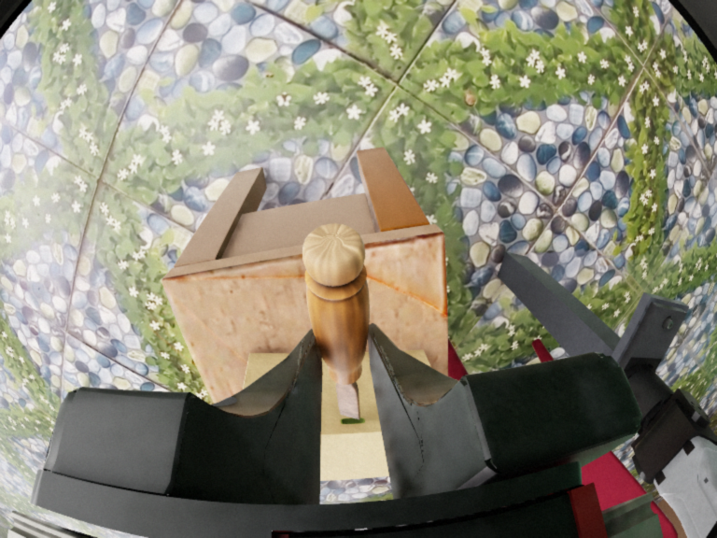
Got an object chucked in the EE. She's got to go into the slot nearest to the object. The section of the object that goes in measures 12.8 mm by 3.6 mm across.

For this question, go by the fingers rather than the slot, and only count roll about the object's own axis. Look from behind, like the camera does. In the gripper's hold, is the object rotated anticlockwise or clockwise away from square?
It's rotated clockwise by 21 degrees.
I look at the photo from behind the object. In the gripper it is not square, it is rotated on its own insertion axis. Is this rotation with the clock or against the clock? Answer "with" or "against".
with
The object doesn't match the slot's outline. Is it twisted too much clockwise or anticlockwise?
clockwise
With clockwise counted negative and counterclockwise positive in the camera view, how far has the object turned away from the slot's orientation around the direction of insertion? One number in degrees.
-24°
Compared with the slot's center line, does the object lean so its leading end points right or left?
right
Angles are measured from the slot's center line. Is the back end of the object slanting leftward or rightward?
It slants leftward.
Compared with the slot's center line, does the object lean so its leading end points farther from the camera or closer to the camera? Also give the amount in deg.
farther, 26°
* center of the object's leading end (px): (350, 416)
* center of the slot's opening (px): (352, 421)
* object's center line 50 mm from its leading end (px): (347, 387)
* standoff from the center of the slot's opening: 4.4 mm
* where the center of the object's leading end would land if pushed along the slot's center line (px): (349, 421)
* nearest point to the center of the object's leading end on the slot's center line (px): (353, 416)
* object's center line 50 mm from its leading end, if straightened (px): (354, 355)
